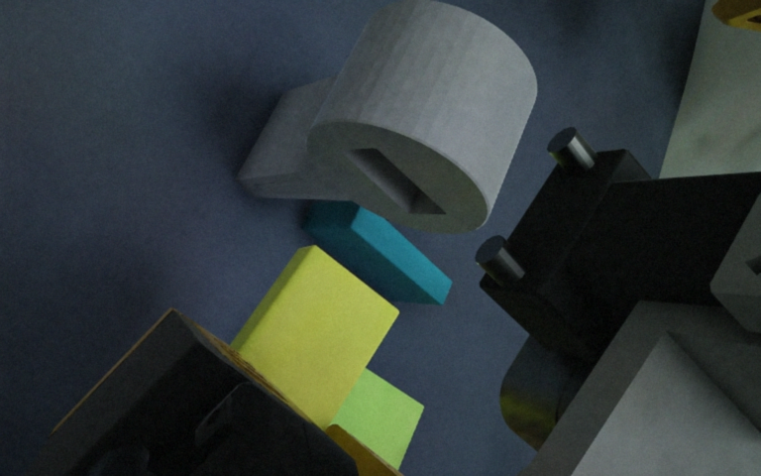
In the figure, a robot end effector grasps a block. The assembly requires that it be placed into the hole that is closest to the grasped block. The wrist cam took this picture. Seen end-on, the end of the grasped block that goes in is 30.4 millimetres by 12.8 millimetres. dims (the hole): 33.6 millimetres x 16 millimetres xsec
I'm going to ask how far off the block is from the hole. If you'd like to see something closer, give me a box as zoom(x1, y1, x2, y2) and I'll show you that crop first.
zoom(210, 80, 600, 470)
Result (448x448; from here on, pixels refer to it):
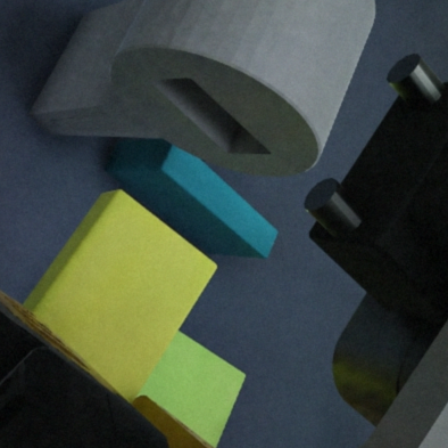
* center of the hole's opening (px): (211, 118)
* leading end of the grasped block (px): (160, 227)
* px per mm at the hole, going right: 4.0
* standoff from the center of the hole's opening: 32.3 mm
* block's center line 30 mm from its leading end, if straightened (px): (106, 345)
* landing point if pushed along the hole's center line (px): (213, 114)
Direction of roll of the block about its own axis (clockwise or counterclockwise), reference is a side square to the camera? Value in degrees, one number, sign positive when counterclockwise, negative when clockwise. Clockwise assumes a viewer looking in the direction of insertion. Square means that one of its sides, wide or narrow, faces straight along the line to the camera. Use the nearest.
-16
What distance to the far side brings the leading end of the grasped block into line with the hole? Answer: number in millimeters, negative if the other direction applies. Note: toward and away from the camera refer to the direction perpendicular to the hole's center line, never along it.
2.0
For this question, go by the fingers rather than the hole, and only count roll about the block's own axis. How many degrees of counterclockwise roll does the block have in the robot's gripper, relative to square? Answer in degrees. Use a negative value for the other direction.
7
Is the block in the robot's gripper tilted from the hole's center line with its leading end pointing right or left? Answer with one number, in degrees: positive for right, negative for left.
9
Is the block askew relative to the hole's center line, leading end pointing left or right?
right
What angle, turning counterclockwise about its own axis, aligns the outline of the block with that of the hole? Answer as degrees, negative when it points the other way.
-20
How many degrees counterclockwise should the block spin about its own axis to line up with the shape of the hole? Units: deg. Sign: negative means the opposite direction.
-20
